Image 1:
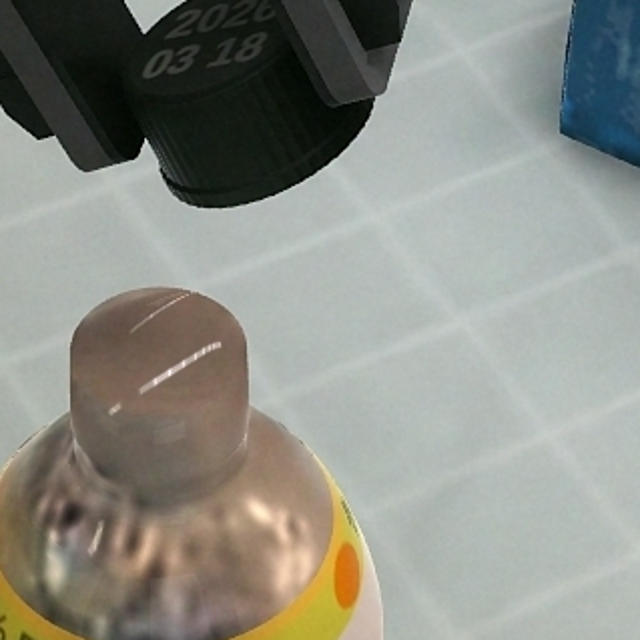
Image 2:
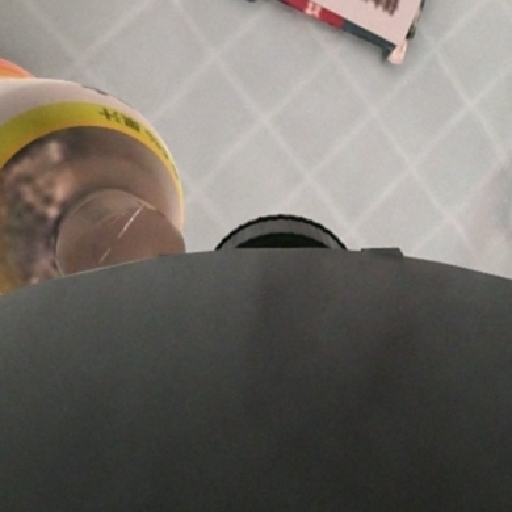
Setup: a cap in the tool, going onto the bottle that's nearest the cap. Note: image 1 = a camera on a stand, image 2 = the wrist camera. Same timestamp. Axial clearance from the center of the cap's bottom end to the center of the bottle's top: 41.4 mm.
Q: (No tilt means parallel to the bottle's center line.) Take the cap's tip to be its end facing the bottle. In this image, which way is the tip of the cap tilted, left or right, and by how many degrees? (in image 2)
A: Right, 27 degrees

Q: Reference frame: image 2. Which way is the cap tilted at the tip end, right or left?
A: Right

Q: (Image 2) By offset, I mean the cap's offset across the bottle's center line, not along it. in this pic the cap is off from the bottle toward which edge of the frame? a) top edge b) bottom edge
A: a

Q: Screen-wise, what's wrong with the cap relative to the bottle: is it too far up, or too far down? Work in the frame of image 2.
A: It's too far up on the screen.

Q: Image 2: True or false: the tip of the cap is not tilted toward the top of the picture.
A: True

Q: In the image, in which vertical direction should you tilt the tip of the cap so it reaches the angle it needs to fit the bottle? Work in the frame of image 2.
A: Up

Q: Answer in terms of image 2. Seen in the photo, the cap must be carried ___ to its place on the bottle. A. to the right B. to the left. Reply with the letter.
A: B

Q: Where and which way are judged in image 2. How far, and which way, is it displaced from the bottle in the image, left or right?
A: 15.4 mm right
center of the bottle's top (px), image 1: (158, 350)
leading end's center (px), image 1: (271, 134)
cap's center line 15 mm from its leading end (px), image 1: (221, 45)
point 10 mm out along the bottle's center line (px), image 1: (157, 300)
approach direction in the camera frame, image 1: [-0.05, 0.68, 0.73]
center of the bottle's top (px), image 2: (133, 262)
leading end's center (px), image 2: (281, 292)
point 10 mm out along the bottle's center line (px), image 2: (148, 274)
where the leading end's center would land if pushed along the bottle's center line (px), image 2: (198, 239)
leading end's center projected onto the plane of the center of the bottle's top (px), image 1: (270, 348)

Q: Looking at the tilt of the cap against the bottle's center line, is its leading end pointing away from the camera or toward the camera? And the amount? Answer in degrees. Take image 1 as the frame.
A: toward, 11°
